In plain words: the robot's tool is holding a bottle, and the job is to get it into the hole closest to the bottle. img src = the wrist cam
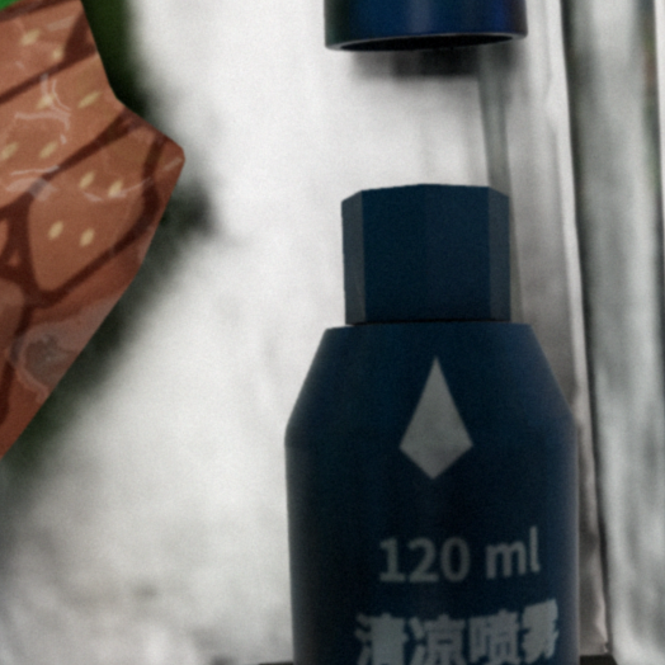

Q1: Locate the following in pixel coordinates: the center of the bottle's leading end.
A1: (424,198)
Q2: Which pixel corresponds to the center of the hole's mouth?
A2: (426,43)
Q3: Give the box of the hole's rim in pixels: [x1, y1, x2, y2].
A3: [341, 34, 512, 51]
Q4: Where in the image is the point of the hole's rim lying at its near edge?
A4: (426,36)
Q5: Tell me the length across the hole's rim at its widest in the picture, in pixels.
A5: 171 px
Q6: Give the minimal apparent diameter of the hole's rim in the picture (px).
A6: 13 px
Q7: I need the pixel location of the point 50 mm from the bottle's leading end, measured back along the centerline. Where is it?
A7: (433,548)
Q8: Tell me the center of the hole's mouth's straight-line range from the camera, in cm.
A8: 15.2 cm
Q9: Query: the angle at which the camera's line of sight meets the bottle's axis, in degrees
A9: 81 degrees
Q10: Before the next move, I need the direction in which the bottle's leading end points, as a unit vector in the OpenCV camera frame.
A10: [-0.02, -0.99, -0.11]
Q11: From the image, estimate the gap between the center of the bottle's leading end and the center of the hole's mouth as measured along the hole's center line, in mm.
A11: 21 mm
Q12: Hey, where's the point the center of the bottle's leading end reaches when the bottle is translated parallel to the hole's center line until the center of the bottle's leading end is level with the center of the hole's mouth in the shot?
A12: (417,37)
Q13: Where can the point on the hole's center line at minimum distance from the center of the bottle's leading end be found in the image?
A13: (433,193)
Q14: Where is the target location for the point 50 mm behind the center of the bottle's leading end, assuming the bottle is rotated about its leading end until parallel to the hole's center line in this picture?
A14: (440,525)
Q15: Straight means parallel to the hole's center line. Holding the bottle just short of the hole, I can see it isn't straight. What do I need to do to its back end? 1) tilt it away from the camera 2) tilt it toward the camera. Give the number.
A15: 1
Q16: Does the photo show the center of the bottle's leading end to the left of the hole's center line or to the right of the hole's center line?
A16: Left
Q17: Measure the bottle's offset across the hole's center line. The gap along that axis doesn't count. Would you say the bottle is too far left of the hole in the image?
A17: Yes
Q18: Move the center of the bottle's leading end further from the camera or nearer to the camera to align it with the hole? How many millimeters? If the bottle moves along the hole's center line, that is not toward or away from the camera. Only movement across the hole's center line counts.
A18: Unclear from this view: somewhere between 8 mm further and 19 mm further. A closer look or another angle would help.
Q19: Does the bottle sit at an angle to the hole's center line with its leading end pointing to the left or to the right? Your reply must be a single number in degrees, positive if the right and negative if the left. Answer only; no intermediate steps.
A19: 1
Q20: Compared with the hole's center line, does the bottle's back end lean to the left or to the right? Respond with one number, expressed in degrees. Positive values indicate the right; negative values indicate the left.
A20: -1
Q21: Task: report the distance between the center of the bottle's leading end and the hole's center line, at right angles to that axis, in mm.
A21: 11 mm
